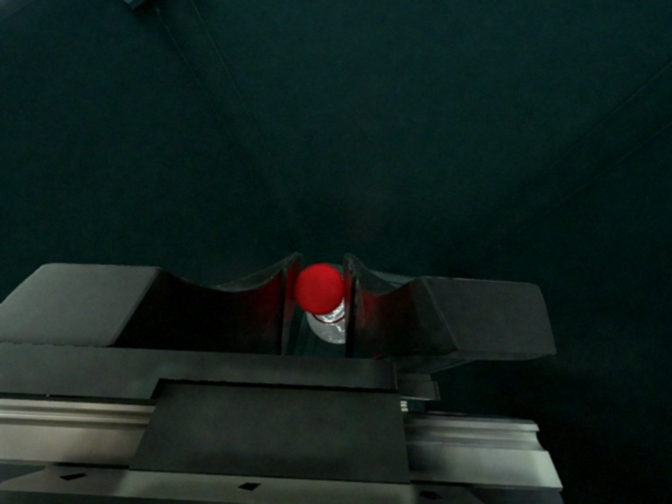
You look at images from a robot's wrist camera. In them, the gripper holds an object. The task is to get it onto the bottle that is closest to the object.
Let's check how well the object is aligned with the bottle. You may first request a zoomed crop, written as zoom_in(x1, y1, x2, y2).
zoom_in(270, 240, 370, 340)
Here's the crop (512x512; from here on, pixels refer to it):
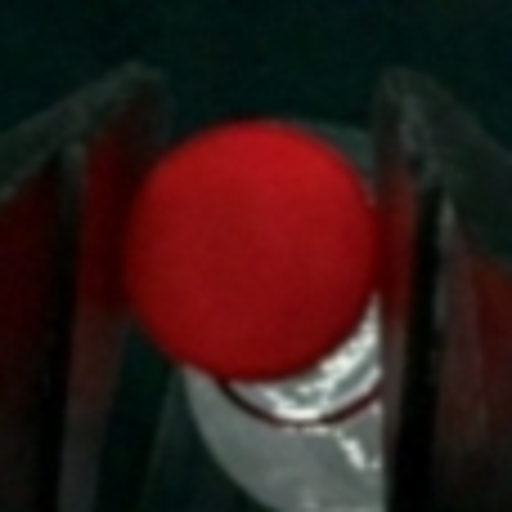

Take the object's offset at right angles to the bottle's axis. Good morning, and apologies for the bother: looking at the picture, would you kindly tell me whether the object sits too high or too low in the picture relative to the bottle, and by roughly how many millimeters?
Too high, by 4.9 mm

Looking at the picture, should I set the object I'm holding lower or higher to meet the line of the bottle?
lower

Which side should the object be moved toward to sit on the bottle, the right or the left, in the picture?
right

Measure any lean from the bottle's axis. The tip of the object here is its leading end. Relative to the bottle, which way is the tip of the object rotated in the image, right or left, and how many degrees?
Left, 6 degrees
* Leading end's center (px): [259, 260]
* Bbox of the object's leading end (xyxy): [138, 144, 379, 386]
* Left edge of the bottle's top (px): [196, 303]
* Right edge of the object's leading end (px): [380, 259]
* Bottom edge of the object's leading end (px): [256, 386]
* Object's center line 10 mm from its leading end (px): [252, 250]
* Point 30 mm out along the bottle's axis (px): [245, 259]
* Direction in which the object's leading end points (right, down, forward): [0.01, 0.31, 0.95]

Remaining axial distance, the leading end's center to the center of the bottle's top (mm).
Unclear when looking along the axis: probably 0 to 12 mm. A side view would settle it.
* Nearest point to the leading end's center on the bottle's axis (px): [285, 297]
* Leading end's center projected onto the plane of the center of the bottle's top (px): [263, 265]
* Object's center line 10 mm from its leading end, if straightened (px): [244, 245]
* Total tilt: 7°
